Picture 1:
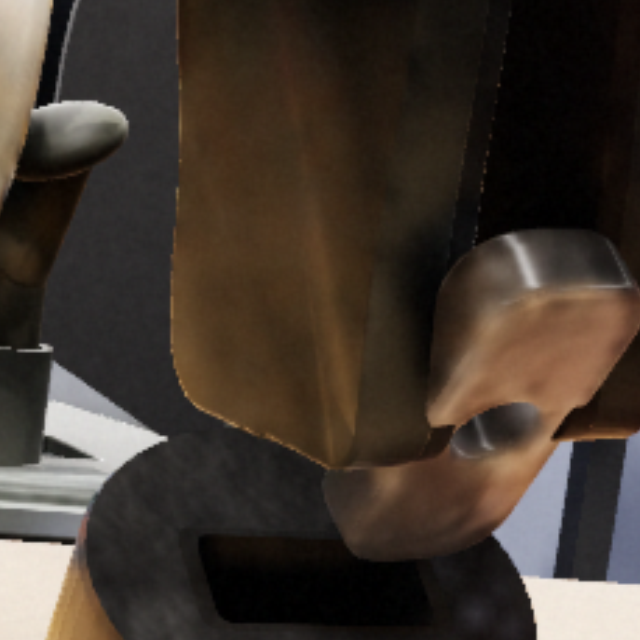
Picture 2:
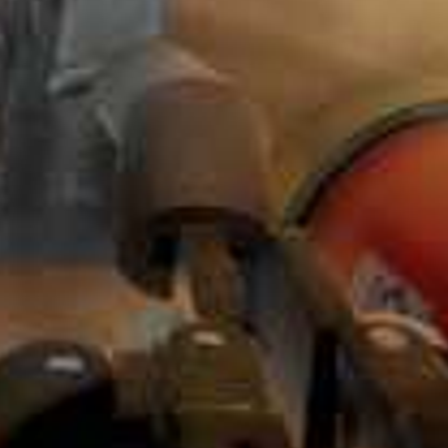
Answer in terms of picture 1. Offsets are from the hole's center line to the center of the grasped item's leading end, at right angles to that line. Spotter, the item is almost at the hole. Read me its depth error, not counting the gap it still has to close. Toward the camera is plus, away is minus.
-4.4 mm
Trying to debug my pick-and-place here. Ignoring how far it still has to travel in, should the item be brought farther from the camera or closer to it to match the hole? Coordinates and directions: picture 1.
Closer
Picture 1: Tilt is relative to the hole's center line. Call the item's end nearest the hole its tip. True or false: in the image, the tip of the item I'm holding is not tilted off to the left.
False
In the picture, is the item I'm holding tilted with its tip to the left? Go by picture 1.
Yes
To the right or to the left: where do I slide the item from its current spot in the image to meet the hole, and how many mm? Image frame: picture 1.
To the left, 3.3 mm
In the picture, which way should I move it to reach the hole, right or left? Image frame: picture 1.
left
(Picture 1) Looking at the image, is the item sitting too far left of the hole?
No
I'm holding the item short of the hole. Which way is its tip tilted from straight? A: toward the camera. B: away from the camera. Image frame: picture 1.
B
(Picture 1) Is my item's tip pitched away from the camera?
Yes.
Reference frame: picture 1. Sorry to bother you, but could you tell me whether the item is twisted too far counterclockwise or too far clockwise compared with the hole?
Counterclockwise
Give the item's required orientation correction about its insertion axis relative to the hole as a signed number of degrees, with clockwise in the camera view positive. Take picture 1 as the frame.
12°
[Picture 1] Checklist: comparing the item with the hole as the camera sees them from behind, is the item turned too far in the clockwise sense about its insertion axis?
No
